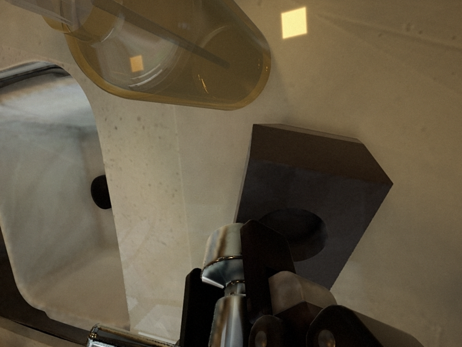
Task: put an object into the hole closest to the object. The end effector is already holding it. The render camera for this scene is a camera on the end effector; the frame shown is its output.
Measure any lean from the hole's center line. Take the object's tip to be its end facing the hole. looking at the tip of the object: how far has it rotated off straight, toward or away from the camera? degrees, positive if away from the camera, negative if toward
-4°
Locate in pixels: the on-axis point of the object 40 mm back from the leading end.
(240, 339)
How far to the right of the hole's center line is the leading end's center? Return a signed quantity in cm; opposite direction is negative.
-2.23
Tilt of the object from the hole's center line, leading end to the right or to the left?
Left
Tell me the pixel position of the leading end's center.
(243, 247)
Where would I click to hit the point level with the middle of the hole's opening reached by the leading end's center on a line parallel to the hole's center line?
(244, 235)
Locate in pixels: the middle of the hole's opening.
(289, 237)
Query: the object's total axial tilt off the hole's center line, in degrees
4°
